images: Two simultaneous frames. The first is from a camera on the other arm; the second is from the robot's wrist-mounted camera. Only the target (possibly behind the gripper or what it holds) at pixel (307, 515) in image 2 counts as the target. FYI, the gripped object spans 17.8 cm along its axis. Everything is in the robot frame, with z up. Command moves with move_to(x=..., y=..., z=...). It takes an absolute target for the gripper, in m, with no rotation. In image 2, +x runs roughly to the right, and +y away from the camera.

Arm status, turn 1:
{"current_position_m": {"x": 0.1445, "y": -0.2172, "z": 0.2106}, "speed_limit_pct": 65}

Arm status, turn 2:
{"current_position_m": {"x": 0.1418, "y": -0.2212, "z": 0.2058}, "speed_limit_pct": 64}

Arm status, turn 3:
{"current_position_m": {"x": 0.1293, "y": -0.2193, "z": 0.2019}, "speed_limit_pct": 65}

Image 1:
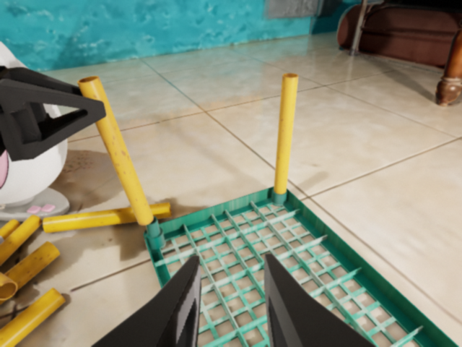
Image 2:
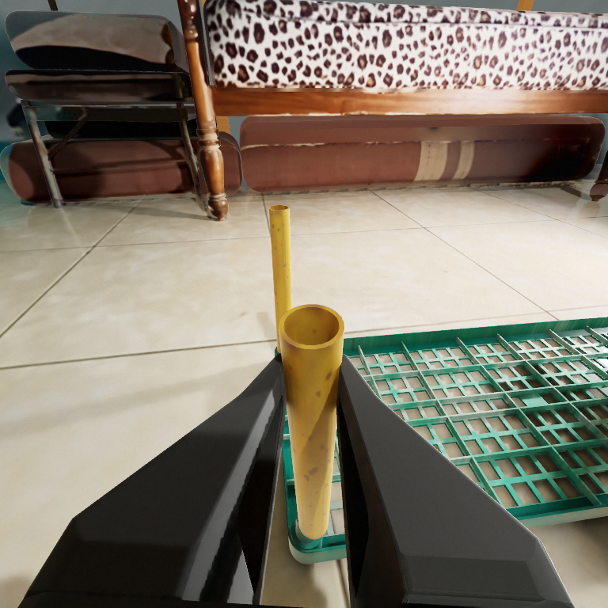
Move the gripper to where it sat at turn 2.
move_to(x=0.1418, y=-0.2212, z=0.2058)

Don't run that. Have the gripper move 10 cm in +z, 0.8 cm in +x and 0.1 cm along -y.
move_to(x=0.1373, y=-0.2203, z=0.3019)

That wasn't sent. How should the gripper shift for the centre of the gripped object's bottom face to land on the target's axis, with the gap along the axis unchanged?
move_to(x=0.1244, y=-0.2140, z=0.2019)
